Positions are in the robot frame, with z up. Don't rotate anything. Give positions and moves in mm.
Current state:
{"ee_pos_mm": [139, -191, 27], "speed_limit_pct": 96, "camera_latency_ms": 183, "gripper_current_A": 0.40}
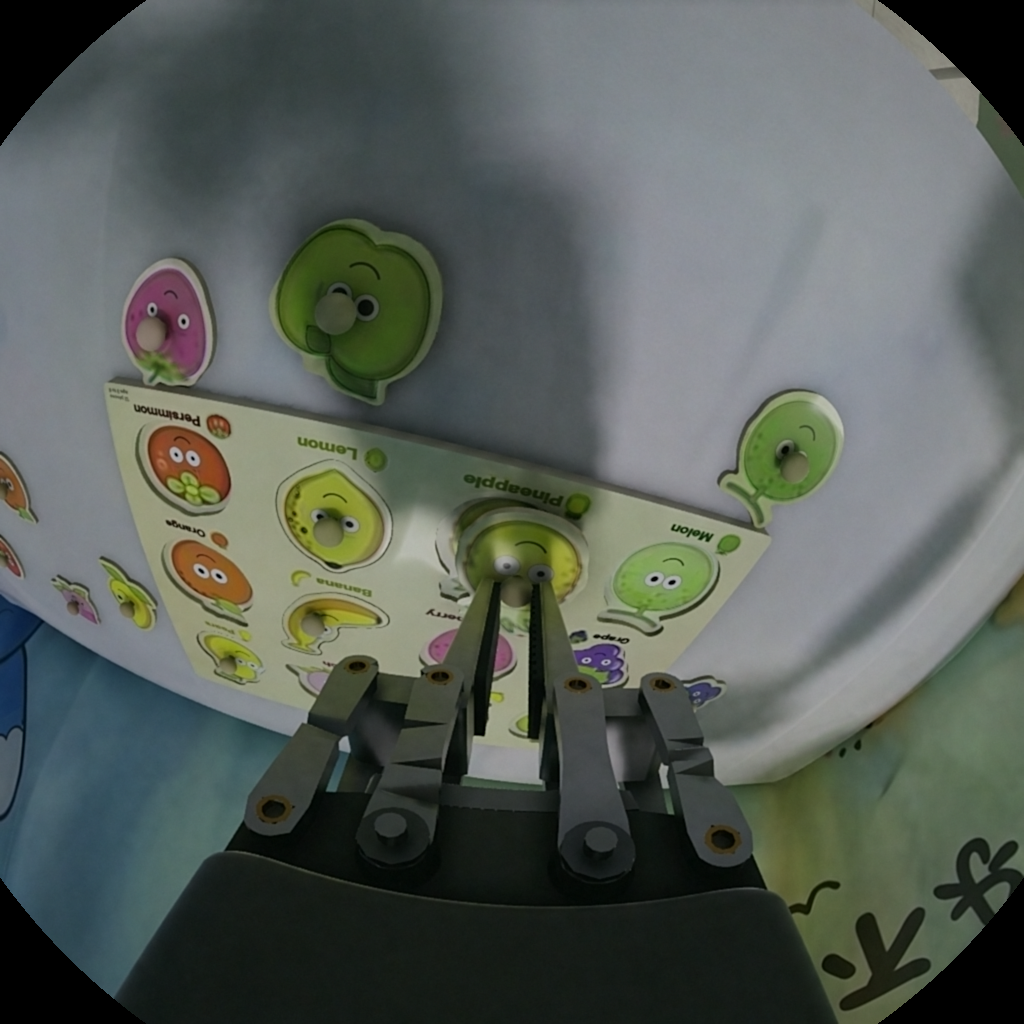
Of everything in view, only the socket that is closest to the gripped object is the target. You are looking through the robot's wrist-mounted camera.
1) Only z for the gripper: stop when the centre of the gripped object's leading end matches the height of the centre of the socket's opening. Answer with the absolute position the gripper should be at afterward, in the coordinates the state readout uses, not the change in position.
[139, -191, 17]
